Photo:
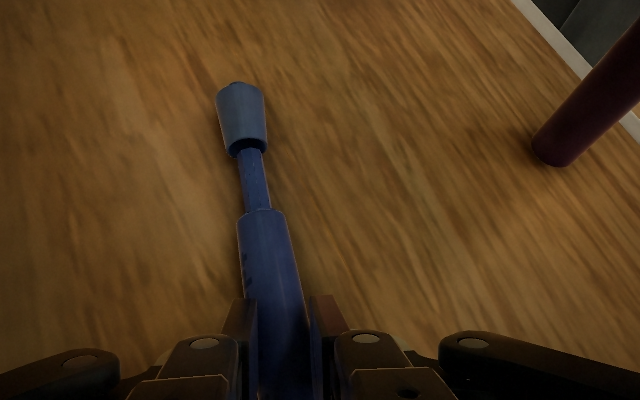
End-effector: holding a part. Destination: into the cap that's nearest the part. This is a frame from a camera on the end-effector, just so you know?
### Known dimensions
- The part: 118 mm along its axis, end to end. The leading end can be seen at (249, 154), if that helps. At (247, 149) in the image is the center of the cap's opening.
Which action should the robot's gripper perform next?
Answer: It's lined up and straight, so guide it straight in.

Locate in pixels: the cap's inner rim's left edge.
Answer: (228, 151)

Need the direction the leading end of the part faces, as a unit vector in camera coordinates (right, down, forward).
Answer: [-0.21, -0.87, 0.44]

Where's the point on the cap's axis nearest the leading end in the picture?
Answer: (247, 152)

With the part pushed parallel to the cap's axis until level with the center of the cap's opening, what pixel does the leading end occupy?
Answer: (248, 151)
